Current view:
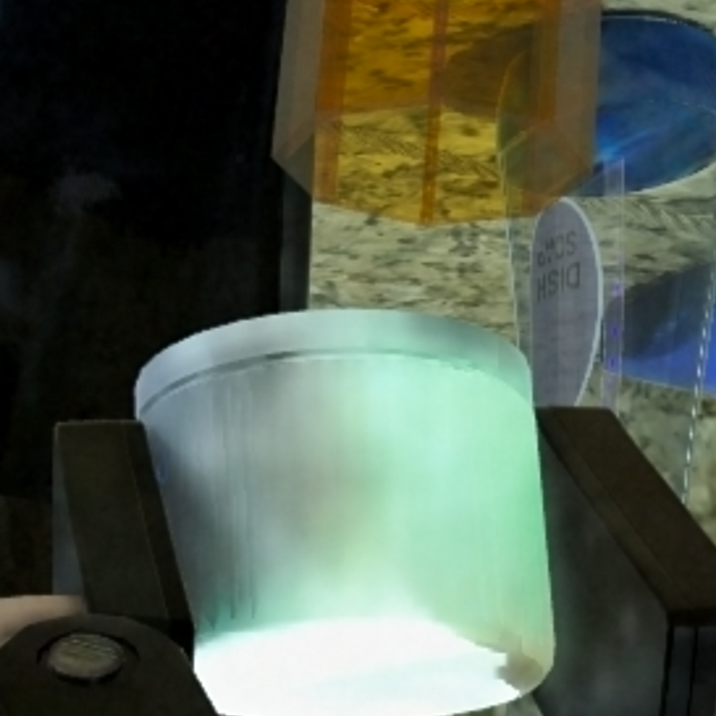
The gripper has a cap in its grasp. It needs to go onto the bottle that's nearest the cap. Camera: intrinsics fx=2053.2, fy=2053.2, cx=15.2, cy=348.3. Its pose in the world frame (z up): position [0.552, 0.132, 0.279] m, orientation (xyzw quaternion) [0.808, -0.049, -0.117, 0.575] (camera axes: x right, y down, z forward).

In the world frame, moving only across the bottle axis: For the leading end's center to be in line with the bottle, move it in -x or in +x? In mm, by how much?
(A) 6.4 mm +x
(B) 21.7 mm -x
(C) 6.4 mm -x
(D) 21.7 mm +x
A

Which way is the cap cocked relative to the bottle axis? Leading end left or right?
Left

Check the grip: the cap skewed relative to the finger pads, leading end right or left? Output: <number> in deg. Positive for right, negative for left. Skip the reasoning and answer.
2.7

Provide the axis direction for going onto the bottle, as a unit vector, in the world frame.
[0.00, 0.00, -1.00]

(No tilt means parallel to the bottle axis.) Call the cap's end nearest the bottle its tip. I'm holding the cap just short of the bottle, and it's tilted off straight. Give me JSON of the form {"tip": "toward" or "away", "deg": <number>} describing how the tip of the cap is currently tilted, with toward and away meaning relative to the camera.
{"tip": "away", "deg": 3.9}

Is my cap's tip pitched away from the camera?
Yes.

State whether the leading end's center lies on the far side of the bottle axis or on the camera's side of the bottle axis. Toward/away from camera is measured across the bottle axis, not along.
Camera's side

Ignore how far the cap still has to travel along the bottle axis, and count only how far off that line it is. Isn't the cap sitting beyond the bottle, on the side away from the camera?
No
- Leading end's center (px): (329, 384)
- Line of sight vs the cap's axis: 67.9 deg
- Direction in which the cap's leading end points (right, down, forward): [0.02, -0.92, 0.39]
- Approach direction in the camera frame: [0.13, -0.94, 0.31]

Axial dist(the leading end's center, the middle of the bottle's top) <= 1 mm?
No
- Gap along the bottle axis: 21.4 mm
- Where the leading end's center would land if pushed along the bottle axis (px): (351, 145)
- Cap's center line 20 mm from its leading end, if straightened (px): (307, 626)
